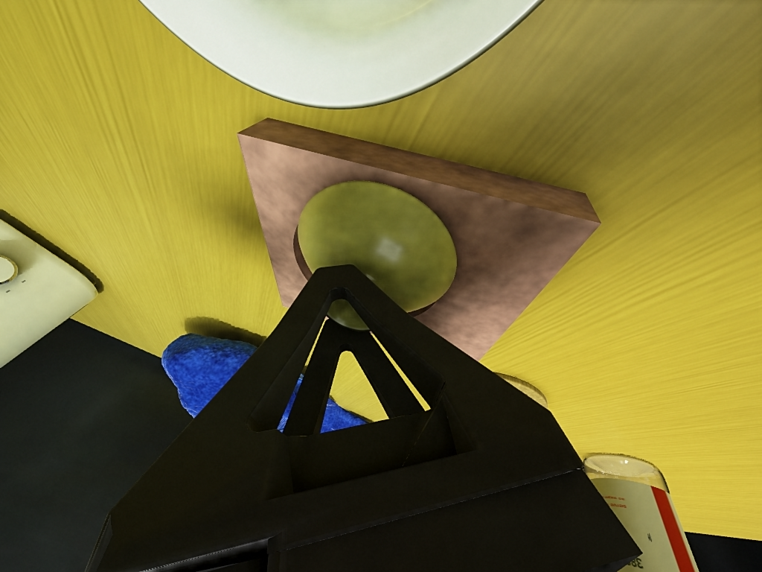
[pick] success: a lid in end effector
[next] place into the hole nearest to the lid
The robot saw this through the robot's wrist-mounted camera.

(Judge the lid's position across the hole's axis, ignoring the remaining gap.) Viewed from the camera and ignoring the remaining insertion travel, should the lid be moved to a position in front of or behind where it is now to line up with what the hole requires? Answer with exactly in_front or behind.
behind

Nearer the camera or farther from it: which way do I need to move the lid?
Farther from it.

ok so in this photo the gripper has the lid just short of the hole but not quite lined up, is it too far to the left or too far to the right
too far to the right

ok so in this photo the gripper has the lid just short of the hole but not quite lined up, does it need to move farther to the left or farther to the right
farther to the left
